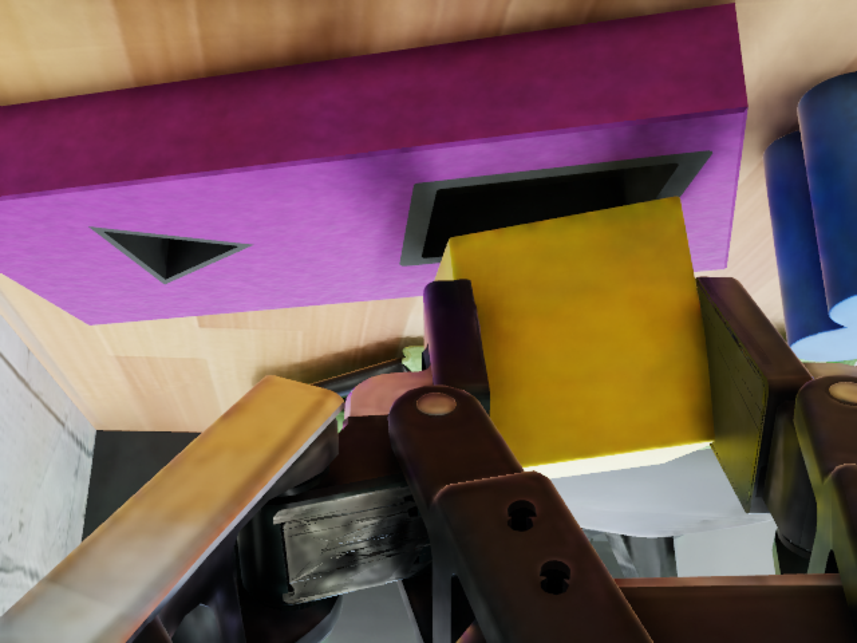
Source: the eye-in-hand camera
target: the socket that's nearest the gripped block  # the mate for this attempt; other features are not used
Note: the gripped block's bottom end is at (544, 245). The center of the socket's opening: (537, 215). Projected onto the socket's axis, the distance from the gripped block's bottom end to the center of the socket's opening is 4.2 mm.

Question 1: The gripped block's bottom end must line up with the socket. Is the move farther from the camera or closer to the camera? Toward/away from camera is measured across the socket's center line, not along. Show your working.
Leading end at (544, 245), socket at (537, 215)
Gap along the axis ≈ 4.2 mm
Pushed straight in, it lands at (543, 223)
Its miss has a component of 8.5 px farther from the camera
Scale that way ≈ 2.32 px/mm
Offset = 8.5 / 2.32 = 3.7 mm
=> closer
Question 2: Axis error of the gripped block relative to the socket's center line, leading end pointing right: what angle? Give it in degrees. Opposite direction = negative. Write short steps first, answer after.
Leading end at (544, 245)
30 mm back along its center line: (568, 407)
If it were straight, that would be at (552, 406)
The difference has a component of 16.8 px right
At about 5.84 px/mm, that's 16.8 / 5.84 = 2.9 mm
Its back end leans asin(2.9 / 30) = 6° that way, so its leading end points left
=> -6
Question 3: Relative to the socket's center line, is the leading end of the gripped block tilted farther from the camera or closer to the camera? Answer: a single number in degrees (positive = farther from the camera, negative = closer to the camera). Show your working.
Leading end at (544, 245)
30 mm back along its center line: (568, 407)
If it were straight, that would be at (552, 406)
The difference has a component of 4.0 px farther from the camera
At about 1.43 px/mm, that's 4.0 / 1.43 = 2.8 mm
Its back end leans asin(2.8 / 30) = 5° that way, so its leading end points closer to the camera
=> -5
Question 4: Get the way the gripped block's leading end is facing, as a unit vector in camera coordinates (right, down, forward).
[-0.11, -0.96, 0.25]
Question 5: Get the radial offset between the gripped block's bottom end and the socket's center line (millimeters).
3.8 mm
